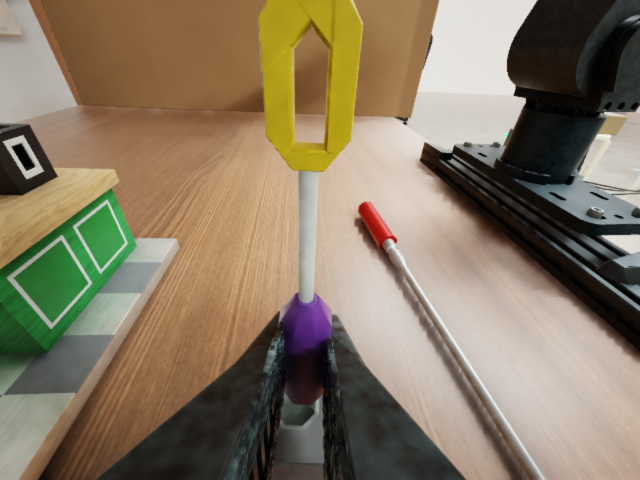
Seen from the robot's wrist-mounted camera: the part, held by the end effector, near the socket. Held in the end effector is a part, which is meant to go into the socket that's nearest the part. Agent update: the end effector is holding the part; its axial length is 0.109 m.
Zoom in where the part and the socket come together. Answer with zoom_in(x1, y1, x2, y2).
zoom_in(180, 250, 410, 480)
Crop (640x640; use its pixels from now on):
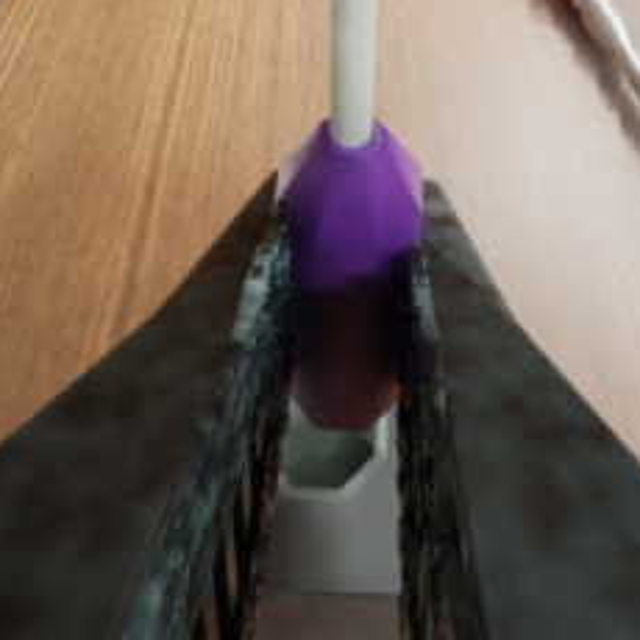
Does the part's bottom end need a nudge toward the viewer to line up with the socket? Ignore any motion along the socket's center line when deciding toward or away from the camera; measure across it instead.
No
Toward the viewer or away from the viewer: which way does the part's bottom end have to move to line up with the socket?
Away
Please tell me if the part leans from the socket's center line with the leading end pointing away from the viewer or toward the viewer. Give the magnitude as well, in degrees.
1.3° toward
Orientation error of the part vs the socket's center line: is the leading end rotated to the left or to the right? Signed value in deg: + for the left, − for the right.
-0.1
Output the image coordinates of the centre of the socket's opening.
(322, 424)
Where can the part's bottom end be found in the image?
(345, 377)
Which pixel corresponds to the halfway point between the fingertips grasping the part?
(354, 214)
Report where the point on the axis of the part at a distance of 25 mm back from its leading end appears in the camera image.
(348, 262)
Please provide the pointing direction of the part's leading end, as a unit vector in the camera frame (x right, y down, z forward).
[-0.04, 0.83, 0.56]
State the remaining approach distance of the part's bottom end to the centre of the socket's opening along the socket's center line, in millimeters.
17.9 mm
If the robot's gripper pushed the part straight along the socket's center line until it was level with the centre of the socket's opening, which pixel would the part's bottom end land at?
(344, 437)
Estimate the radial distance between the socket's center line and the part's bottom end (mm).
3.8
